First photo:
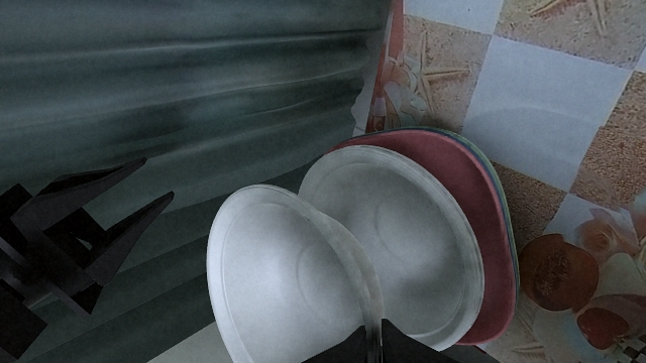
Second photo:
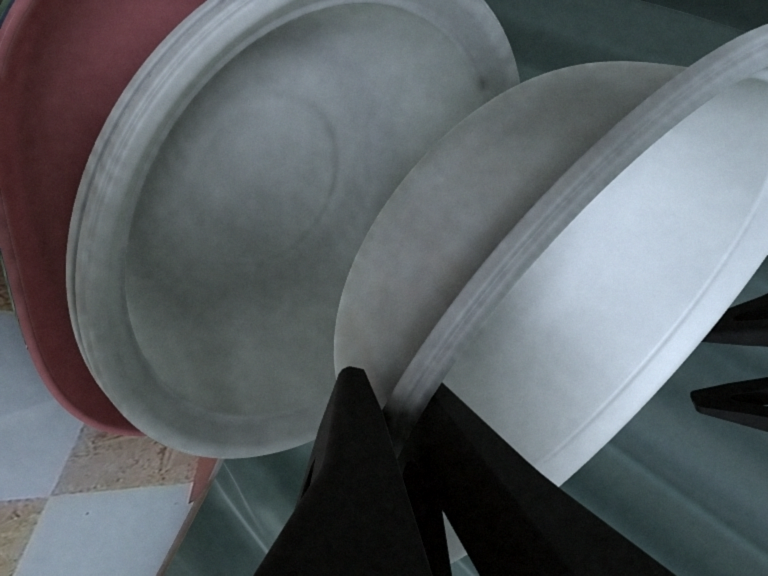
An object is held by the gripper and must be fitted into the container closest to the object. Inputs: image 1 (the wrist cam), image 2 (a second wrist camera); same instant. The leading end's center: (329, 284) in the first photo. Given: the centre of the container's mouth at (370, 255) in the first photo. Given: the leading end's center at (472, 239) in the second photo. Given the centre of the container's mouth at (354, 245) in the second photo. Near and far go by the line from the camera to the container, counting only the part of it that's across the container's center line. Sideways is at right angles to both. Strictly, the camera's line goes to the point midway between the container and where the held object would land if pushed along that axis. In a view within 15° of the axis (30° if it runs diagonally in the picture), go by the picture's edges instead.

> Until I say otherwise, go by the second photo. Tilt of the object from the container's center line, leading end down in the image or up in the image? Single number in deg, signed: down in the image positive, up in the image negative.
-7.6
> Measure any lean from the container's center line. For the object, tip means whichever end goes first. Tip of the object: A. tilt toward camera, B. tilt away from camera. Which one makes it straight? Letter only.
B
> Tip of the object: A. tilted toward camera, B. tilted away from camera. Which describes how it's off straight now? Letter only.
A
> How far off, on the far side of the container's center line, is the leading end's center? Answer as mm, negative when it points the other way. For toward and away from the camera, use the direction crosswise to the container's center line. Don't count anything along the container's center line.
7.2
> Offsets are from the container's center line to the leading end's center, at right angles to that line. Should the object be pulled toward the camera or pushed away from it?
pulled
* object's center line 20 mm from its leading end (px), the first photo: (305, 295)
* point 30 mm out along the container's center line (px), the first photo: (338, 276)
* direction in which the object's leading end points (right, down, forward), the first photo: [0.69, -0.15, 0.71]
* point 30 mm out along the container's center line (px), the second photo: (435, 301)
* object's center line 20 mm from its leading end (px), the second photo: (532, 288)
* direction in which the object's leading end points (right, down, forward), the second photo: [-0.61, -0.59, 0.52]
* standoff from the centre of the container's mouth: 25.1 mm
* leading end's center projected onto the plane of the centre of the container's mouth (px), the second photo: (403, 199)
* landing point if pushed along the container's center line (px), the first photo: (354, 266)
